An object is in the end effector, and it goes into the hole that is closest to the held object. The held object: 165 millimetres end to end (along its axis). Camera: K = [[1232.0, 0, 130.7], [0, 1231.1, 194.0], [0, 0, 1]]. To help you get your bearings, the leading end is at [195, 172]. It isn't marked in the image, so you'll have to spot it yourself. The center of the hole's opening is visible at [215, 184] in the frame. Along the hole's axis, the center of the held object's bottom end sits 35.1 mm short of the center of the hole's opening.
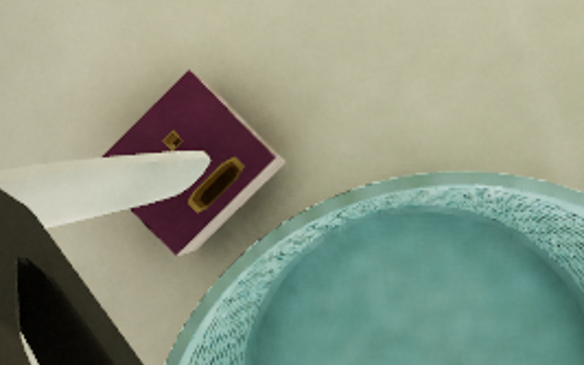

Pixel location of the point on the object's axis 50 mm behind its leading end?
[73, 190]

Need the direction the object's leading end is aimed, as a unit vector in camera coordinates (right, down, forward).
[0.40, -0.07, 0.92]

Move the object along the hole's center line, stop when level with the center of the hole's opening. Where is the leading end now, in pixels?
[217, 175]

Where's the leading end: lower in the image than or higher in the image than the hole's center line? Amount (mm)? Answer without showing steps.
higher, 1.9 mm

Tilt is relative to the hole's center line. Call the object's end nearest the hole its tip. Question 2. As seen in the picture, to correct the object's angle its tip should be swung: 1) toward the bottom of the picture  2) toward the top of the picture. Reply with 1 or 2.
1

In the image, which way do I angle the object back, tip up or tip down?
Tip down

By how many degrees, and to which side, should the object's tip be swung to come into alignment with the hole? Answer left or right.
13 degrees, left

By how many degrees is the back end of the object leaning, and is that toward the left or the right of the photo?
13°, toward the left.

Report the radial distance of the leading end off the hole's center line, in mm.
1.9 mm
